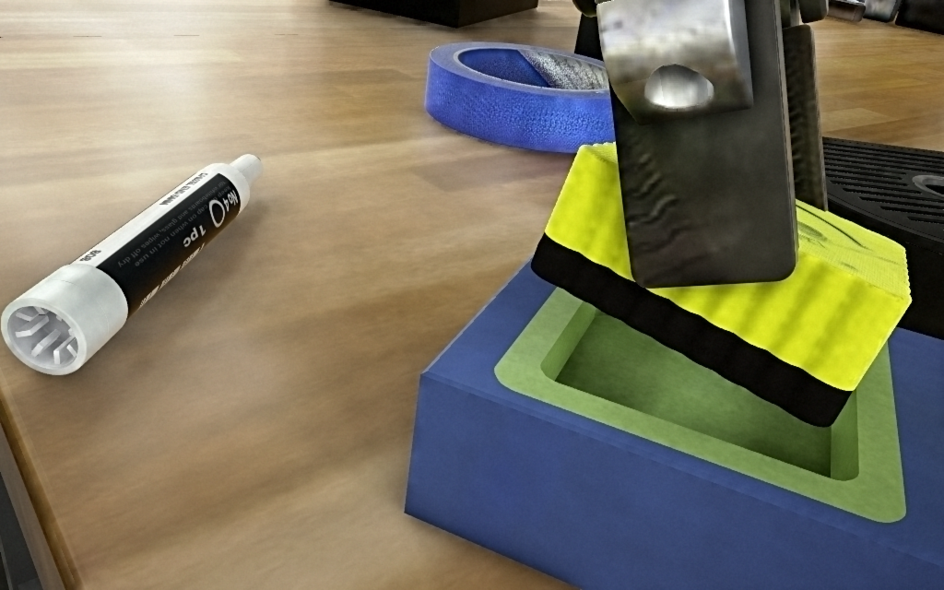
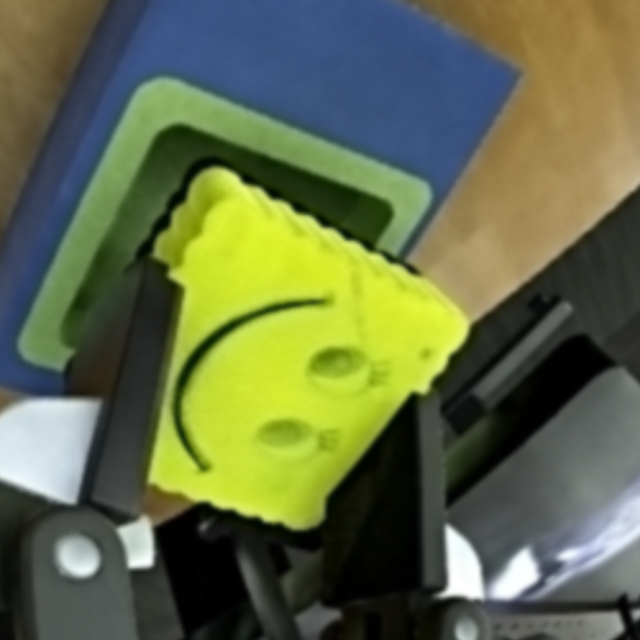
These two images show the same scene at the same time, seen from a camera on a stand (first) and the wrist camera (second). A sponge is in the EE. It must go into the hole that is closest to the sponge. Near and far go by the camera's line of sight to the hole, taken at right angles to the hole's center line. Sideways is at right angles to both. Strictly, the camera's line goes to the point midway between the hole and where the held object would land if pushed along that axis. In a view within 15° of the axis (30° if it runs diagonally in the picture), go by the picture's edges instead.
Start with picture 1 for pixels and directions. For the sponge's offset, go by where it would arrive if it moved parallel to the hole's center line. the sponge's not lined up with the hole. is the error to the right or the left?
to the left
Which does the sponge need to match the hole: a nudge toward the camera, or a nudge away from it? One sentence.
It needs a nudge away from the camera.
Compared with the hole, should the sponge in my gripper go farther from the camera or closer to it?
It should go farther from the camera.
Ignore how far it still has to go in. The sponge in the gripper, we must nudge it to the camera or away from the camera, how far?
Away from the camera, 3.0 mm.
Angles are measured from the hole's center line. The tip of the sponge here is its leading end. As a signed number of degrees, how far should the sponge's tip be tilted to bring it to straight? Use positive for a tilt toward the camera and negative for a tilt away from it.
-9.0°
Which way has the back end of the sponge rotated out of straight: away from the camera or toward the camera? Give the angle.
Away from the camera, 9.0°
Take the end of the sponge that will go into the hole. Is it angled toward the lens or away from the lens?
Toward the lens
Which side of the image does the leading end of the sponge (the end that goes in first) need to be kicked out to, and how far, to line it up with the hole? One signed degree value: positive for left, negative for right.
-9.4°
